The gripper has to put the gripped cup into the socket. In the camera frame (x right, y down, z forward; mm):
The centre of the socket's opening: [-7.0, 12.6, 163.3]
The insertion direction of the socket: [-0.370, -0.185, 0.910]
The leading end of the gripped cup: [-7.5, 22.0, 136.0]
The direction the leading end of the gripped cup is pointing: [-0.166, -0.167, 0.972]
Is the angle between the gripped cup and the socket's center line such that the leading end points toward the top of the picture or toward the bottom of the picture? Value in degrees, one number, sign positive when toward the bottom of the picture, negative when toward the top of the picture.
2
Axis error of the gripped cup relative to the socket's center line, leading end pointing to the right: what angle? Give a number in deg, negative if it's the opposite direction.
12
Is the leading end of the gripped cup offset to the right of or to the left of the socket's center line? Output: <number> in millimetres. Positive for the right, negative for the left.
-11.1
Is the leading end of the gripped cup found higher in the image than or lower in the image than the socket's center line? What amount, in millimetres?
lower, 3.8 mm
